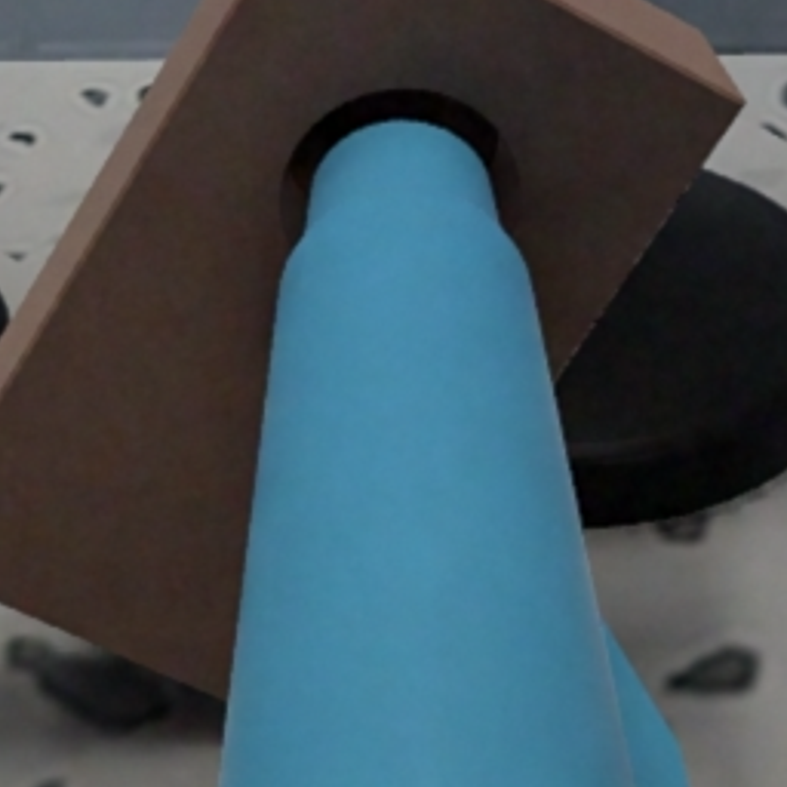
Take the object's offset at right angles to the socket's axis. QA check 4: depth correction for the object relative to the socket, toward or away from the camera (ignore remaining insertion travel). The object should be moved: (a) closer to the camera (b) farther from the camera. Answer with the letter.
b

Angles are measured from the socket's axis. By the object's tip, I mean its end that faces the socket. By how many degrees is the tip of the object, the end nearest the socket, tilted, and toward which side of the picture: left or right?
4° to the right

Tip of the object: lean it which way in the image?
Left

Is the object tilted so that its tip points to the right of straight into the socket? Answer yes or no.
yes

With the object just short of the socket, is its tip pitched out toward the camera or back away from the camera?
Out toward the camera
